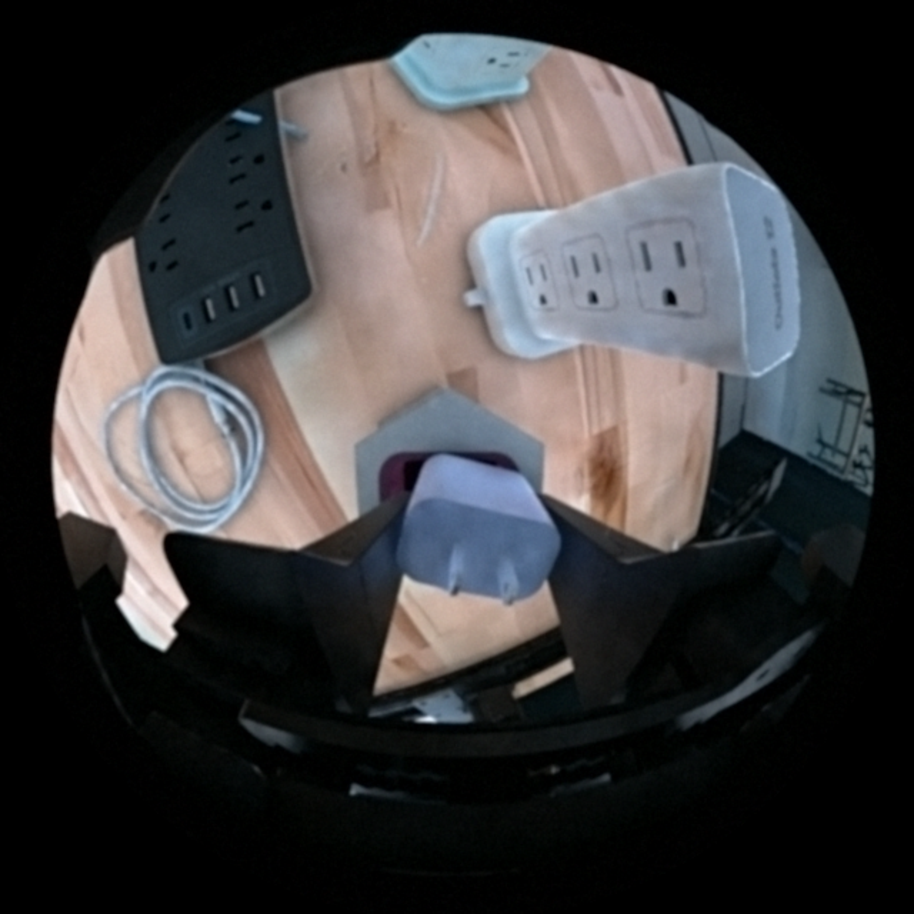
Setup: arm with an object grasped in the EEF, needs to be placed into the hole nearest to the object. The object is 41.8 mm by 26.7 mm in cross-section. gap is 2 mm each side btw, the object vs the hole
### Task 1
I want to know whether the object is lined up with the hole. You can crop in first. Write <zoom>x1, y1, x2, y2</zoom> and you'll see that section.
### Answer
<zoom>340, 390, 640, 690</zoom>
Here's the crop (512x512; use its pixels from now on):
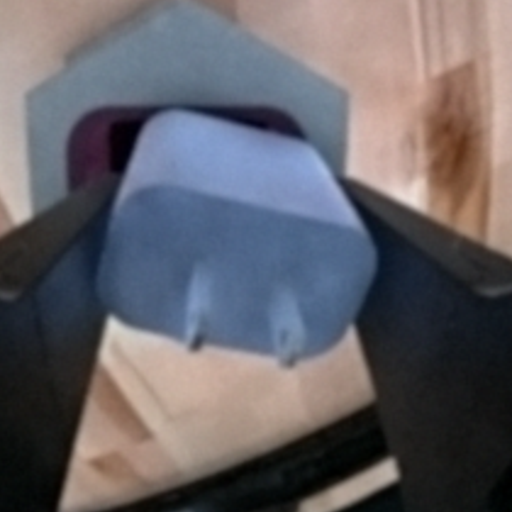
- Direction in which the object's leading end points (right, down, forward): [0.00, -0.25, 0.97]
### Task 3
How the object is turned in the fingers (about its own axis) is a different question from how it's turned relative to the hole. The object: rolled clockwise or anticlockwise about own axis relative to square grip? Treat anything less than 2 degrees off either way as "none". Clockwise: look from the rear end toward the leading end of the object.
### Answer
Clockwise
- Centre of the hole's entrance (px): (186, 186)
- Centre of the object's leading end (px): (225, 181)
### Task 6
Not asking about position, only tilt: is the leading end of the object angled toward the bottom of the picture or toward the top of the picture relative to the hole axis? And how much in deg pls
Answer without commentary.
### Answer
7 degrees up
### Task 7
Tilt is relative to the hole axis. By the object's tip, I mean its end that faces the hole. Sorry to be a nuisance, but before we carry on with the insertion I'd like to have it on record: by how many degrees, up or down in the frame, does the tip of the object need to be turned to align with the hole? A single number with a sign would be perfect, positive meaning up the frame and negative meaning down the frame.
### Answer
-7°
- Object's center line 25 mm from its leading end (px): (232, 231)
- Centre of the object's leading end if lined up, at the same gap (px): (186, 189)
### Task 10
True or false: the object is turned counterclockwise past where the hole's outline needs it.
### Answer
False
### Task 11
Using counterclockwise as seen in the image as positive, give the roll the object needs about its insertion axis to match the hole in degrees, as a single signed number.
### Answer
15
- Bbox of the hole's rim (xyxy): [87, 120, 286, 249]
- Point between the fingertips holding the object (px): (219, 200)
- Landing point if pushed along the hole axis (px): (225, 178)
